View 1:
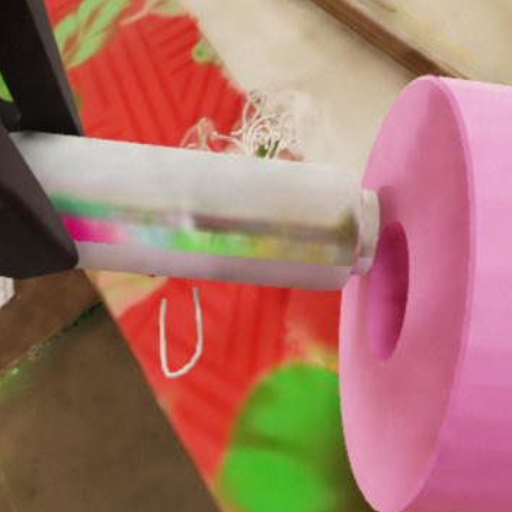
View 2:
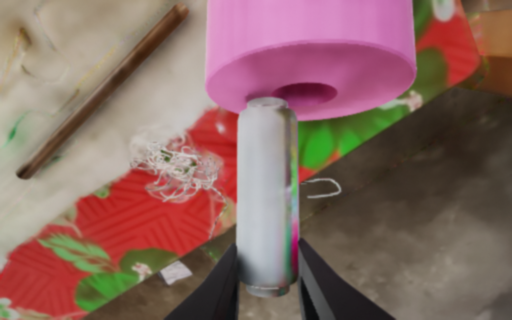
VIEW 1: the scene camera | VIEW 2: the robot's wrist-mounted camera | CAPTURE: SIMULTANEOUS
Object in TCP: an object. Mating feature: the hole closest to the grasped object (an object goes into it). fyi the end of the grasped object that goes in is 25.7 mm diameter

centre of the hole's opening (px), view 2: (303, 95)
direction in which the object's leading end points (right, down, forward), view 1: [0.99, 0.10, 0.11]
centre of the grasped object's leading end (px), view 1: (367, 233)
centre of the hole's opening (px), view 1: (386, 291)
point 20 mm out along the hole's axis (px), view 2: (303, 142)

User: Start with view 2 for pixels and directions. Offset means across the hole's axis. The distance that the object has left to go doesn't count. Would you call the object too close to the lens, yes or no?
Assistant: No

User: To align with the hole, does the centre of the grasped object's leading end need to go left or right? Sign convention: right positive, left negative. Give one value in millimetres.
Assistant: 15.2

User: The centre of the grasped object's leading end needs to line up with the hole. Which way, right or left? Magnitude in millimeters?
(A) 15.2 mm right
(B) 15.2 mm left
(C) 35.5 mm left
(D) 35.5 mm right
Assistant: A
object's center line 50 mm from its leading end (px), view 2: (267, 221)
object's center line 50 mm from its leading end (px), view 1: (122, 207)
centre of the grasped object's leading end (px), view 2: (267, 104)

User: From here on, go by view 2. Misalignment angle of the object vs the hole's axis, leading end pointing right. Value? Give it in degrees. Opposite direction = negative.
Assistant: 0
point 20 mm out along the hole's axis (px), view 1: (283, 280)
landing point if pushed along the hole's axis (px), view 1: (378, 234)
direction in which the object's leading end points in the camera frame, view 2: [0.00, -0.99, 0.10]
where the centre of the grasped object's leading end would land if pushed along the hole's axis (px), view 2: (267, 99)
